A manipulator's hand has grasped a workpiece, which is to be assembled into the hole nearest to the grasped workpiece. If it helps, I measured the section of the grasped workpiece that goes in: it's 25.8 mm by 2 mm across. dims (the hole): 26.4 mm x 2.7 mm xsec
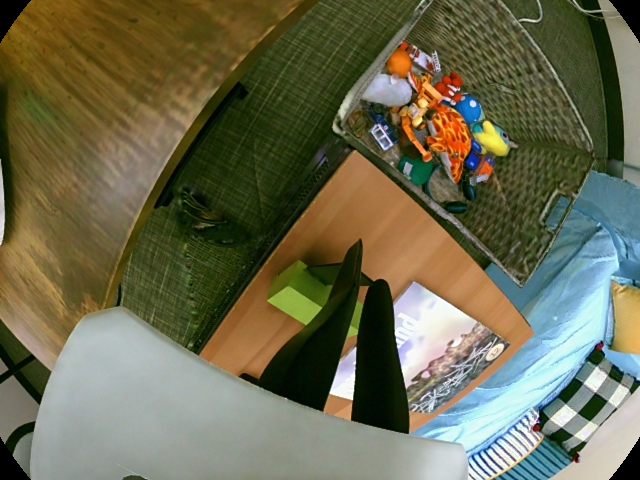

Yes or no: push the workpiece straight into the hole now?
No. Swing the workpiece's tail end 13.1° up in the image and 24.2° away from the camera, pivoting on its leading end. Then guide it straight in.

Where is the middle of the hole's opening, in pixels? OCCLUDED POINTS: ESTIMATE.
x=315, y=277

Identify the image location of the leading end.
x=317, y=276

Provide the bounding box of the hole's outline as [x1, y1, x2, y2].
[303, 267, 327, 286]

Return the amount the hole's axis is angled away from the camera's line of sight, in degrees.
45.7°

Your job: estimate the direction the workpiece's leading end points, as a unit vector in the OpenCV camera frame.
[-0.44, 0.14, 0.89]

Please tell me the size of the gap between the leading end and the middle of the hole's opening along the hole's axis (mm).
2.0 mm
